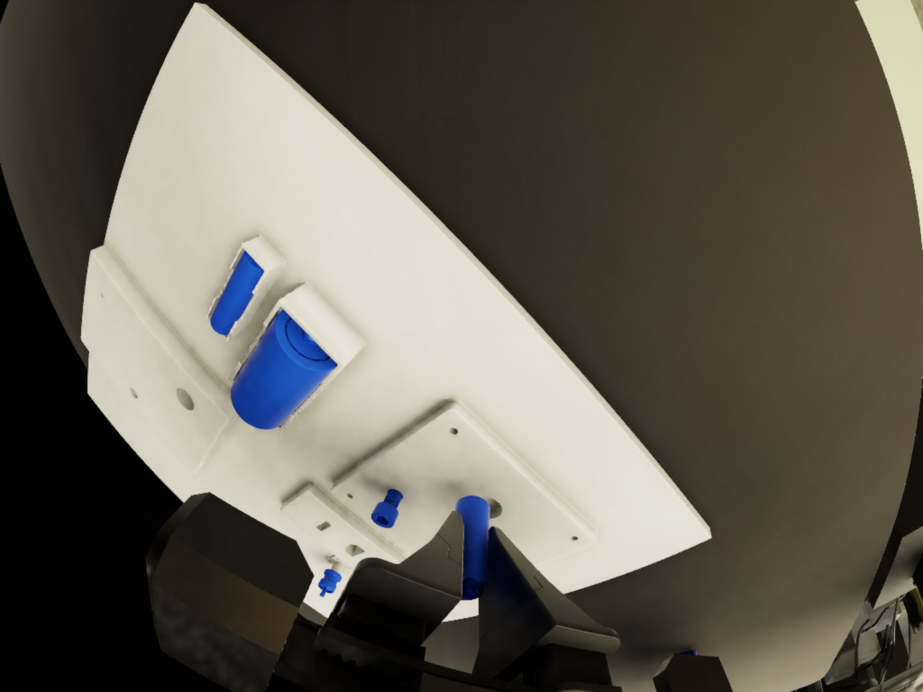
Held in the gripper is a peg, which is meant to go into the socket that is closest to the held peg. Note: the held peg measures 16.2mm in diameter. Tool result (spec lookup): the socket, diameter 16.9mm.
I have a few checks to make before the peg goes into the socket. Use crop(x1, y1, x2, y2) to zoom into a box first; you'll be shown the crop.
crop(360, 420, 600, 660)
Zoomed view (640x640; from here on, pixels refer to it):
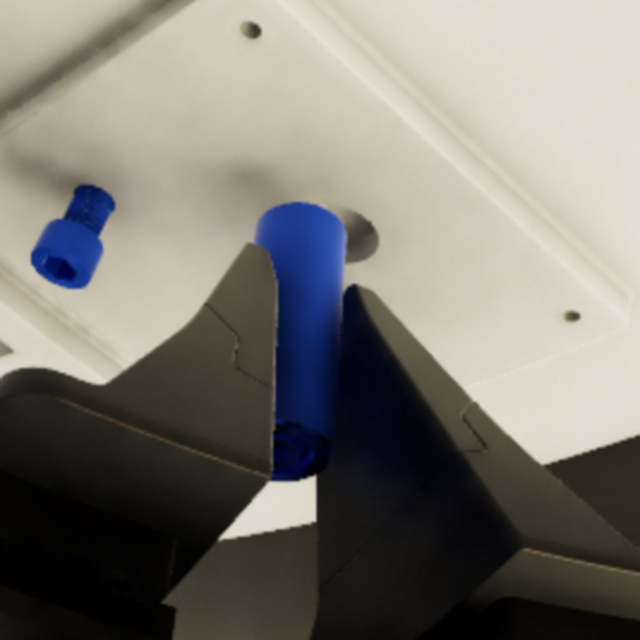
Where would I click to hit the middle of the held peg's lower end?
[300, 234]
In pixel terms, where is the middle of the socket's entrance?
[334, 235]
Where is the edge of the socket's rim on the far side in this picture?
[325, 261]
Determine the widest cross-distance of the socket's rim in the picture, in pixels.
90 px
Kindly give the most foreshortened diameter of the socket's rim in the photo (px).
56 px
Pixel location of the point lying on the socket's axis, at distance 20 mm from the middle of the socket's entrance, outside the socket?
[310, 316]
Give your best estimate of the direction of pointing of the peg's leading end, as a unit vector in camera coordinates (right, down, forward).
[0.09, -0.36, 0.93]
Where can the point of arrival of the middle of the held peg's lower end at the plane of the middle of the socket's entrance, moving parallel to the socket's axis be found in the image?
[314, 187]
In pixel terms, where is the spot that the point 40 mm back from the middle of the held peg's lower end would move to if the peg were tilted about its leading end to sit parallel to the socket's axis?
[241, 420]
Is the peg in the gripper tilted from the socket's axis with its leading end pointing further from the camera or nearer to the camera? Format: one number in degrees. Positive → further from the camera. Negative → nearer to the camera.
+8
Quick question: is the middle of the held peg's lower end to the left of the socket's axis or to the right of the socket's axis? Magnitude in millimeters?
Left, 6.0 mm
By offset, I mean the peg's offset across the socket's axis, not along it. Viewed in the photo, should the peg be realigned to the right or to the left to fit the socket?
Right
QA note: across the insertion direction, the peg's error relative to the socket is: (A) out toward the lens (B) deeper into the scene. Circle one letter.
A
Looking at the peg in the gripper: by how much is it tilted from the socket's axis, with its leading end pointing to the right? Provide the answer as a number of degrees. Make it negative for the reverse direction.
-8
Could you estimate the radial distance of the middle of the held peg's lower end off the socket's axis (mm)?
13.4 mm
